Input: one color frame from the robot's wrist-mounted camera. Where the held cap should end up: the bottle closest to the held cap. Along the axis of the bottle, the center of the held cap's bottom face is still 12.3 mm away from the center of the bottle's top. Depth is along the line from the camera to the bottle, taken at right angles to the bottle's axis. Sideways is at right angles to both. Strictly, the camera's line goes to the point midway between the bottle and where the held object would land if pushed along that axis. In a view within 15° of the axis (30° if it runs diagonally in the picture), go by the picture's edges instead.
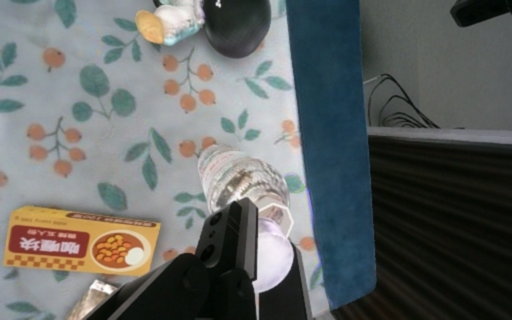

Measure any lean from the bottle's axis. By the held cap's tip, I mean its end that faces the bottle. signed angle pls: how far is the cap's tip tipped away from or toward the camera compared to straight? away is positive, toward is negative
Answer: -6°

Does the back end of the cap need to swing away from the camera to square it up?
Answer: No

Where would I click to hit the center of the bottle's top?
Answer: (272, 225)

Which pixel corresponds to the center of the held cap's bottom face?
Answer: (253, 245)

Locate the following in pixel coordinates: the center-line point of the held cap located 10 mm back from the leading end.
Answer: (259, 259)

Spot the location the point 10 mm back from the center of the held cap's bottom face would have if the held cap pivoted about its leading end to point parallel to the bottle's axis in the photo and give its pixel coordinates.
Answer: (259, 257)

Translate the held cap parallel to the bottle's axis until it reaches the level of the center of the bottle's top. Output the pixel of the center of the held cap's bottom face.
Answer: (246, 234)

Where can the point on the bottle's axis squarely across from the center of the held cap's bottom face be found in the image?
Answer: (281, 235)
